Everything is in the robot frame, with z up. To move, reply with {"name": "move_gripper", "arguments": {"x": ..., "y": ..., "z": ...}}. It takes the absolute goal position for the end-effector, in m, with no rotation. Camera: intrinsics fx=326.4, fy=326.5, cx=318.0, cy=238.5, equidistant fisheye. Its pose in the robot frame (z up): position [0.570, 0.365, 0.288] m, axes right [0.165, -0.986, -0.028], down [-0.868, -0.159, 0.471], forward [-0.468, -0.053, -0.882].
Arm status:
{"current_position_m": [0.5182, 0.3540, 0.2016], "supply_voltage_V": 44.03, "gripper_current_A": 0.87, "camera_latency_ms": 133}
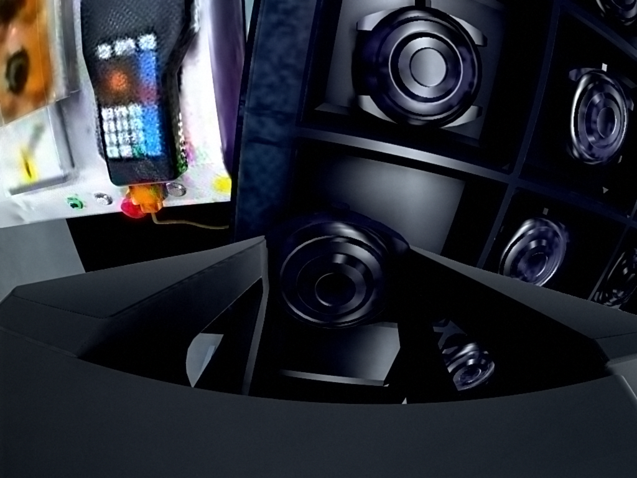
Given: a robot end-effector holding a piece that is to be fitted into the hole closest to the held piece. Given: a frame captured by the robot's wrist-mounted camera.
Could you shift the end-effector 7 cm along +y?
{"name": "move_gripper", "arguments": {"x": 0.5182, "y": 0.4240, "z": 0.2016}}
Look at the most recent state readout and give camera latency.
133 ms
